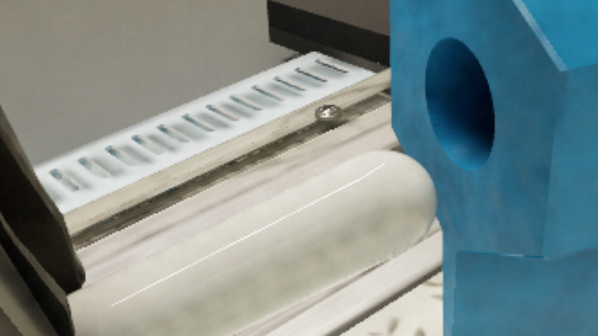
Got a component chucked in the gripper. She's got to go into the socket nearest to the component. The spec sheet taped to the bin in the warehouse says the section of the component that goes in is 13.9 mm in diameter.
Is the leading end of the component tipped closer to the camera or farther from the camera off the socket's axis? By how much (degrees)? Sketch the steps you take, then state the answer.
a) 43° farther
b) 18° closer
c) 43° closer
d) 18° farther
If it were straight, the component would be seen about 66° from end-on
It's seen about 84° from end-on
Its tail end leans 84 - 66 = 18° farther from the camera, so its leading end points closer to the camera
Answer: b
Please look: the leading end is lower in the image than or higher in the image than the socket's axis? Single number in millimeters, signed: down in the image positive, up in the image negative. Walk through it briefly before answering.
Leading end at (431, 178), socket at (457, 104)
Gap along the axis ≈ 6.4 mm
Pushed straight in, it lands at (478, 167)
Its miss has a component of 65.8 px down in the image
Scale that way ≈ 7.94 px/mm
Offset = 65.8 / 7.94 = 8.3 mm
Answer: 8.3
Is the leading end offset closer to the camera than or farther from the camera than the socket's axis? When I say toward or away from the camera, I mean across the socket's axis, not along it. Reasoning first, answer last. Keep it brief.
Leading end at (431, 178), socket at (457, 104)
Gap along the axis ≈ 6.4 mm
Pushed straight in, it lands at (478, 167)
Its miss has a component of 6.1 px closer to the camera
Scale that way ≈ 3.86 px/mm
Offset = 6.1 / 3.86 = 1.6 mm
Answer: closer
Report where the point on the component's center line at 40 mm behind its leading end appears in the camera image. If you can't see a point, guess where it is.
(149, 314)
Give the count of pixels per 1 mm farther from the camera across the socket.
3.8
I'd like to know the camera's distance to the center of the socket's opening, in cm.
10.8 cm
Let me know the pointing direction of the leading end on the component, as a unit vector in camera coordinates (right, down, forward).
[0.88, -0.45, -0.17]
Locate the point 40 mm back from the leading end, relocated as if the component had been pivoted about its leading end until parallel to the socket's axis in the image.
(114, 253)
